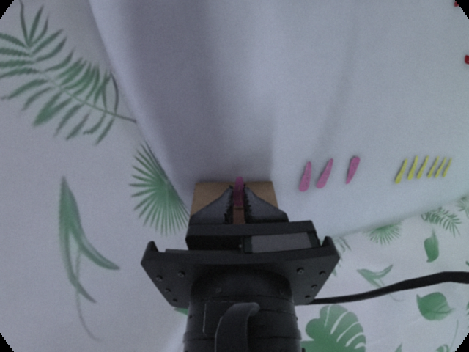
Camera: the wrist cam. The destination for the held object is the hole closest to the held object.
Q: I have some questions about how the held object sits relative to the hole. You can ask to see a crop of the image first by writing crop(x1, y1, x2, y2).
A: crop(190, 130, 290, 230)
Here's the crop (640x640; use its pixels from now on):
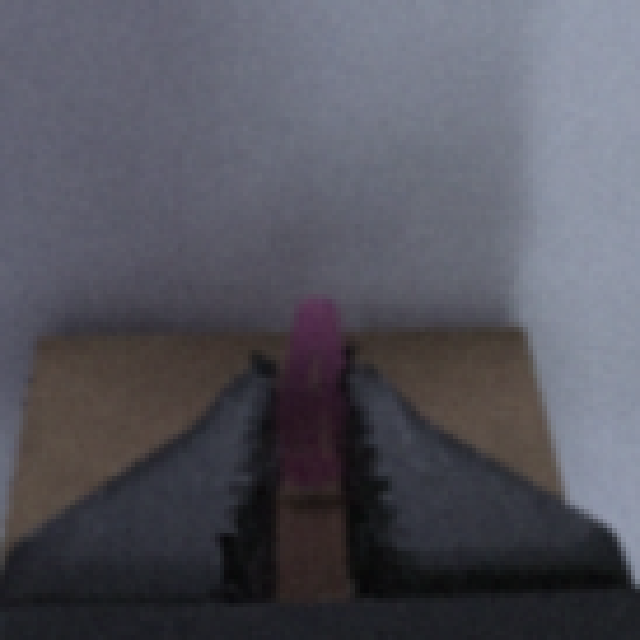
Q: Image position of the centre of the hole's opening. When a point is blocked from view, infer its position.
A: [308, 503]
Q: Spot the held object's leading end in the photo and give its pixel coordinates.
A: [308, 485]
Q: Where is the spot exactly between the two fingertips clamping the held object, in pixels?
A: [308, 395]
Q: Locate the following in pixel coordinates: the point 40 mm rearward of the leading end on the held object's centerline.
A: [317, 329]
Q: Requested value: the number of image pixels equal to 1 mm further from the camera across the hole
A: 4.8
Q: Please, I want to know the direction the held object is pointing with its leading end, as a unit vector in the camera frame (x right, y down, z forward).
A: [-0.01, 0.64, 0.77]
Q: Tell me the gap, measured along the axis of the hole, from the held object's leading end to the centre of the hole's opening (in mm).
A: 2.0 mm
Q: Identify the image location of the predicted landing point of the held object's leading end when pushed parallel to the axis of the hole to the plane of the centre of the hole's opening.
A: [308, 493]
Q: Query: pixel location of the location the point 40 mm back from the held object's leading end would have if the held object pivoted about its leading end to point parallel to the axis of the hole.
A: [310, 291]
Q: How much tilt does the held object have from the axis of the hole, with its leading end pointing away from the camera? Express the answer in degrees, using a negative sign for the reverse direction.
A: 10
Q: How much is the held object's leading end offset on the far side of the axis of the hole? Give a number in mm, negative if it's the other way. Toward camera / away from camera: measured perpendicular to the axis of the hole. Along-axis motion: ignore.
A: 2.2
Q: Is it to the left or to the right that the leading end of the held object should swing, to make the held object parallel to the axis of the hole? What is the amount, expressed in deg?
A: right, 1°
